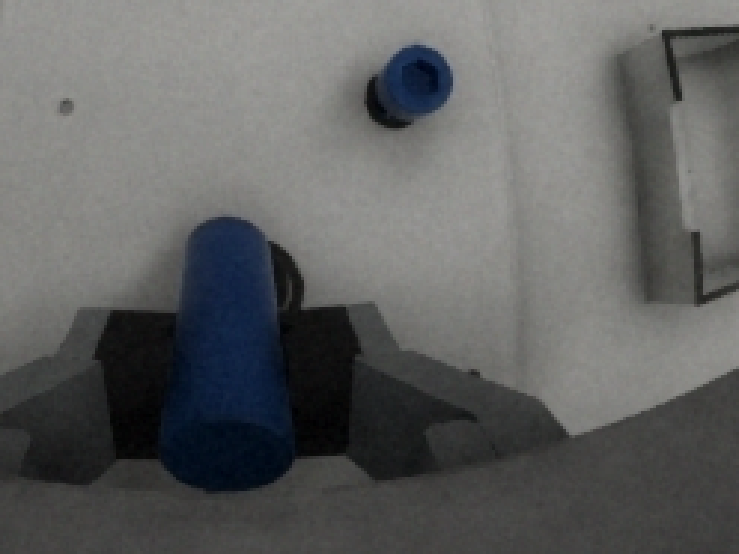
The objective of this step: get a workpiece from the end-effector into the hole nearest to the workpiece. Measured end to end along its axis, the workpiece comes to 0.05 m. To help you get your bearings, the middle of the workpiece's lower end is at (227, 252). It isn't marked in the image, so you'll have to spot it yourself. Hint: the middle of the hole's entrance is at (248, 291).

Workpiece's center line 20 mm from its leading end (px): (226, 315)
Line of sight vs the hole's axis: 7°
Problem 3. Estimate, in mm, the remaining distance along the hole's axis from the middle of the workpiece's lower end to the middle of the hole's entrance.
Can't tell exactly when looking along the axis: roughly 0 to 11 mm. A look from the side would help.
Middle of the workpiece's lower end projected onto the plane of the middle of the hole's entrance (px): (227, 251)
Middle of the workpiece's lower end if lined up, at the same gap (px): (248, 294)
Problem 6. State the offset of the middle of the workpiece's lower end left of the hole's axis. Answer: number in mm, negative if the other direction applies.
4.1
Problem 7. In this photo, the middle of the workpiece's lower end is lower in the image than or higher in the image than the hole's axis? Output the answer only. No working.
Higher
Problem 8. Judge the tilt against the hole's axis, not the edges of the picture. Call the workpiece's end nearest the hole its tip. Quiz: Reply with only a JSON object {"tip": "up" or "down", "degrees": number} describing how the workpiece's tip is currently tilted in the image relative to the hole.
{"tip": "up", "degrees": 28}
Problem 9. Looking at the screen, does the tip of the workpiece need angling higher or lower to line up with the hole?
Lower
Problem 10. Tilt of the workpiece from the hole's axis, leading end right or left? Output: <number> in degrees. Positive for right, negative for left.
0
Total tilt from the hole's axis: 28°
